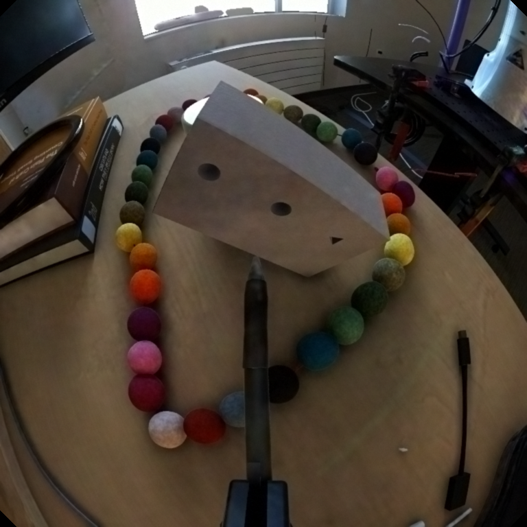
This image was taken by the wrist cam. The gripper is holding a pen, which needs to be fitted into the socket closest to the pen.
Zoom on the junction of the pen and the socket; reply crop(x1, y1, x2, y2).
crop(180, 160, 360, 340)
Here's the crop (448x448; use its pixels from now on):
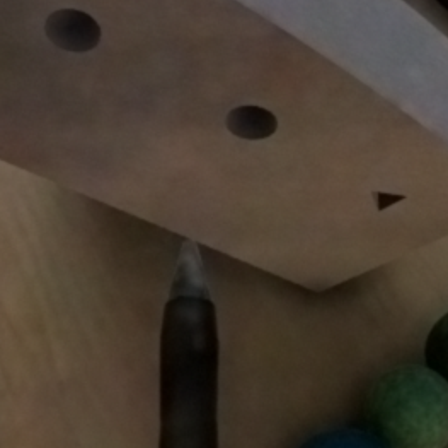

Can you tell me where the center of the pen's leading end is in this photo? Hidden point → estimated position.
(189, 242)

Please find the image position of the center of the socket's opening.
(251, 123)

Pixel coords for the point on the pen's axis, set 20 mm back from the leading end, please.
(190, 343)

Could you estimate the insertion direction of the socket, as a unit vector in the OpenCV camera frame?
[0.10, -0.88, 0.46]

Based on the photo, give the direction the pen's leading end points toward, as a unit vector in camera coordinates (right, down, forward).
[-0.02, -0.88, 0.47]

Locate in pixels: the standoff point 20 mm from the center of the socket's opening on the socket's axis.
(244, 201)

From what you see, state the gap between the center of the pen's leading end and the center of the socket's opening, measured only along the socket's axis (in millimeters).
30.0

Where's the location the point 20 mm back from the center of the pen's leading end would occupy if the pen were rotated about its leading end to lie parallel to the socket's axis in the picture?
(176, 343)

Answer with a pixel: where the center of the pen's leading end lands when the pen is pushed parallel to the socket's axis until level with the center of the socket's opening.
(206, 119)

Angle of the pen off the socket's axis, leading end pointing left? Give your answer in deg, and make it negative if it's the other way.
6.9

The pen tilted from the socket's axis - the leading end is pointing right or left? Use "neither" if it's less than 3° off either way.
Left

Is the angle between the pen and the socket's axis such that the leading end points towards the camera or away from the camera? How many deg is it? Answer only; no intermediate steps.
1.0° away
